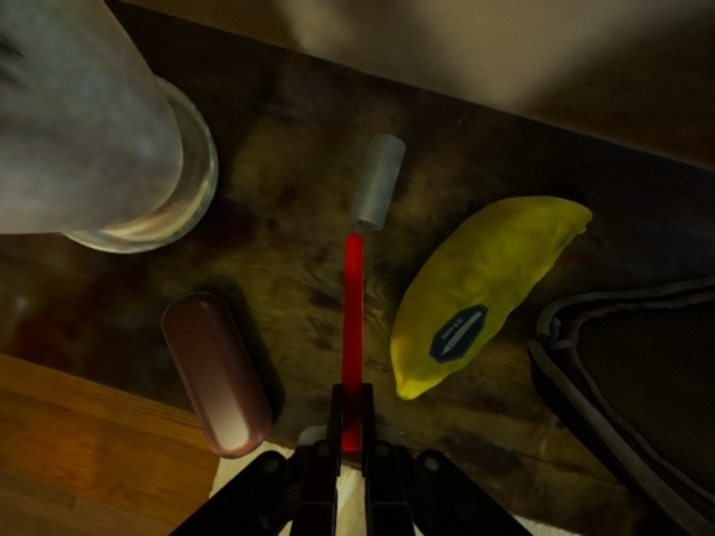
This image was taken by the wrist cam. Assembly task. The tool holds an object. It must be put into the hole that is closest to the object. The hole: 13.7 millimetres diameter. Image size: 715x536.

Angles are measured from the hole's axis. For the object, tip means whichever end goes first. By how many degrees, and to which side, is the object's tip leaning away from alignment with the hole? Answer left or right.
14 degrees, left
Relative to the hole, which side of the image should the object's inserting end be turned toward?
Right
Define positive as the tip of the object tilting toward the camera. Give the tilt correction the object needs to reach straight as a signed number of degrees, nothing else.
18
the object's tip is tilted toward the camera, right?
no
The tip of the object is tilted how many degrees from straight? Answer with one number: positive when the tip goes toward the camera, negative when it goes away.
-18°
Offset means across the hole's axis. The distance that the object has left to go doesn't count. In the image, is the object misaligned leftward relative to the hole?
Yes
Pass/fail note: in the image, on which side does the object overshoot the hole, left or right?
Left
